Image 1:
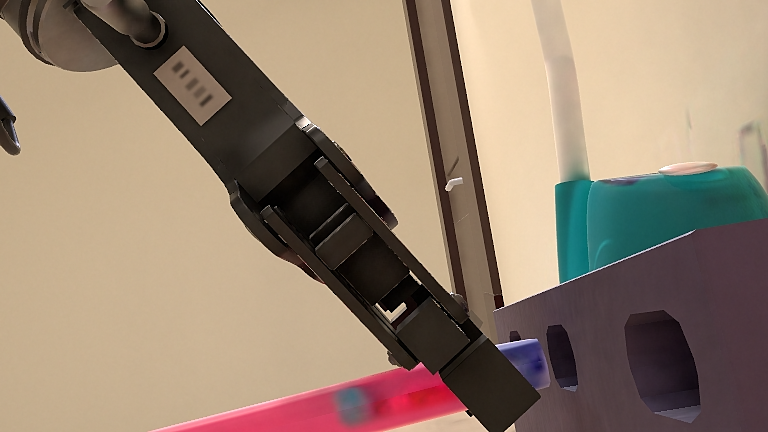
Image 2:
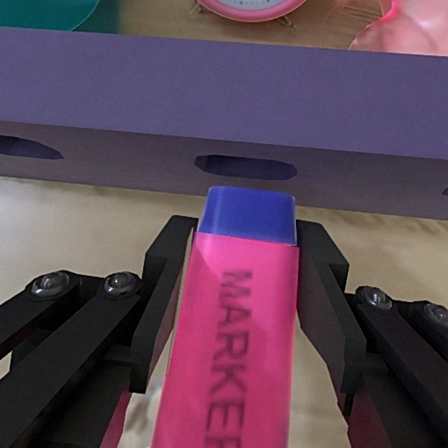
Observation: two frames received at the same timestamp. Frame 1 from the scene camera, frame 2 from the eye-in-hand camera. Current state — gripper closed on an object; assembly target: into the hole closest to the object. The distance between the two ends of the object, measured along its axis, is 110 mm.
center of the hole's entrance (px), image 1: x=561, y=357
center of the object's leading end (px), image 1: x=538, y=361
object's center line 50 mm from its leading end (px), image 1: x=355, y=402
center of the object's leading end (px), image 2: x=251, y=193
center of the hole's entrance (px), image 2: x=245, y=168
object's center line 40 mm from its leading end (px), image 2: x=229, y=396
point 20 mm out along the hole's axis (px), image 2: x=236, y=247
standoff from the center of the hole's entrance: 7 mm
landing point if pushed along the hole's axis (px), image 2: x=254, y=169
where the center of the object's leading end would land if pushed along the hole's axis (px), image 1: x=563, y=357

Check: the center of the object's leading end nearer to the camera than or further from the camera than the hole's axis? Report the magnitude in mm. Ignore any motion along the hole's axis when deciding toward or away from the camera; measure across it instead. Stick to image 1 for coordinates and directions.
nearer, 2 mm

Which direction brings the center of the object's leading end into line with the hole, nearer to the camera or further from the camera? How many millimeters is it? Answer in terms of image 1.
further, 2 mm

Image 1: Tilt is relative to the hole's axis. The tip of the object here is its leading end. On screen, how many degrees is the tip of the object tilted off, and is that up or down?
3°, up

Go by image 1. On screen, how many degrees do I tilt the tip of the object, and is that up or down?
3°, down

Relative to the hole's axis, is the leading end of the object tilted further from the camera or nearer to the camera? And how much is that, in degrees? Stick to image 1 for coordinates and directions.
nearer, 1 deg

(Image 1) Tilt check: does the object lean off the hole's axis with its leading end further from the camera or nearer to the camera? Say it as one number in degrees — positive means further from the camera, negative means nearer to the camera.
-1
